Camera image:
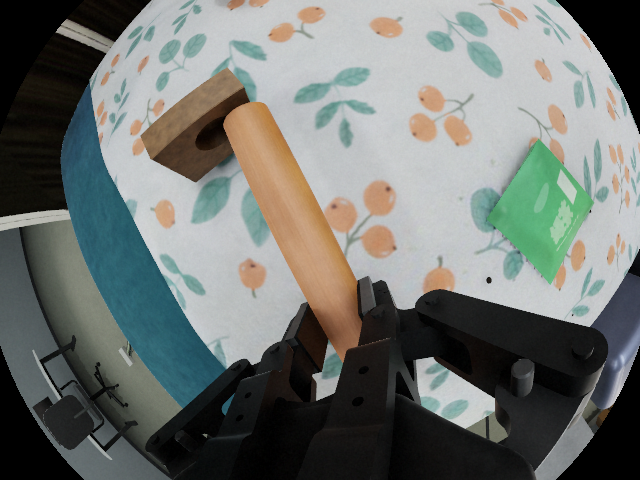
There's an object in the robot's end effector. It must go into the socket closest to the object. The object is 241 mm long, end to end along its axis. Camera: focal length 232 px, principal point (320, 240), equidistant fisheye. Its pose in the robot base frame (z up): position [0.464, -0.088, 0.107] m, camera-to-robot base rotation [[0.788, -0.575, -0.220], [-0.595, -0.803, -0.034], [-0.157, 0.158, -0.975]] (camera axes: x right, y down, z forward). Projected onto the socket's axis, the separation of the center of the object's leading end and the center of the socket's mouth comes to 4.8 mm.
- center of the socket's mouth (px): (216, 133)
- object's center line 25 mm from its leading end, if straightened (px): (269, 147)
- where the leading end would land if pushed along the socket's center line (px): (241, 110)

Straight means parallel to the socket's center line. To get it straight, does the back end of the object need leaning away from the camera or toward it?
Toward the camera

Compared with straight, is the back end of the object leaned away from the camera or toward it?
Away from the camera

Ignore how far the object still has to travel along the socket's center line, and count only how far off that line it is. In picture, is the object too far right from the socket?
Yes

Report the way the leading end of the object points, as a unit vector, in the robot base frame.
[0.17, 0.98, -0.02]

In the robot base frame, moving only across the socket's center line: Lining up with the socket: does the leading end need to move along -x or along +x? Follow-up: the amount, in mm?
19.2 mm -x

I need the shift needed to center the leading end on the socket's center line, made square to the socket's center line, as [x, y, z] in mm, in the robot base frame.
[-19.2, 0.0, 0.6]

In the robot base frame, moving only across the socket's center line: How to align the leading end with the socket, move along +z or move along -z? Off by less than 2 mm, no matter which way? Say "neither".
neither

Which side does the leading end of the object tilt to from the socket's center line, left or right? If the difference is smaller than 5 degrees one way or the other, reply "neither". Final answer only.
right

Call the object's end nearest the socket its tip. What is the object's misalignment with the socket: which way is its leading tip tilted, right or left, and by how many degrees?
Right, 10 degrees

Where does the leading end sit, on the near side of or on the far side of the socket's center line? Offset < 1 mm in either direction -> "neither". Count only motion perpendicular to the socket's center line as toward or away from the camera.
near side

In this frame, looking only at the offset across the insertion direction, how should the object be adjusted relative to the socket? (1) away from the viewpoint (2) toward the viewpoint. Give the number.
1
